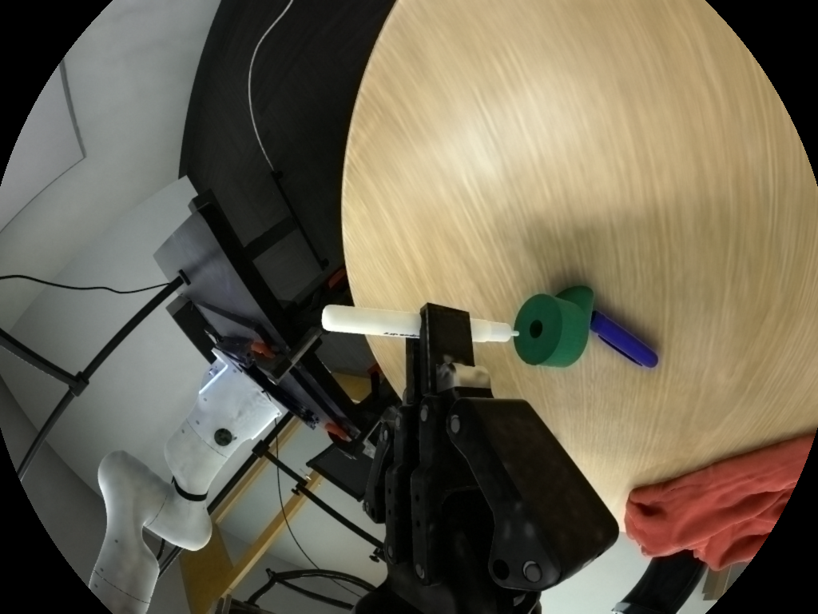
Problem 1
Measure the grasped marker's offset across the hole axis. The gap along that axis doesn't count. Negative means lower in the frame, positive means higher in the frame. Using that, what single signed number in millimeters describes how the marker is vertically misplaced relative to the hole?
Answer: -4.3 mm
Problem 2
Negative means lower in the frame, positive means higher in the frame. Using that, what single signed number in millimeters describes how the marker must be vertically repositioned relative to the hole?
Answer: +4.3 mm
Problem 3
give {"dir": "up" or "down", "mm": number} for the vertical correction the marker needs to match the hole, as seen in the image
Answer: {"dir": "up", "mm": 4.3}
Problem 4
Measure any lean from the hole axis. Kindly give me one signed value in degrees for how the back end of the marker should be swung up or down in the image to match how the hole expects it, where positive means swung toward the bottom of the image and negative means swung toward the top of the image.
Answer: -4°
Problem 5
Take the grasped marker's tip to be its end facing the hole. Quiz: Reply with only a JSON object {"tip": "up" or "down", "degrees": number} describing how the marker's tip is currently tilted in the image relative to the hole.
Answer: {"tip": "up", "degrees": 4}
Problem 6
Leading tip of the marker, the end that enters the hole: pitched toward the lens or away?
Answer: Away
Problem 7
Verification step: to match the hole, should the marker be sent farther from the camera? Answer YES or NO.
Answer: NO
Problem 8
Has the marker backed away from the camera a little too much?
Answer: Yes
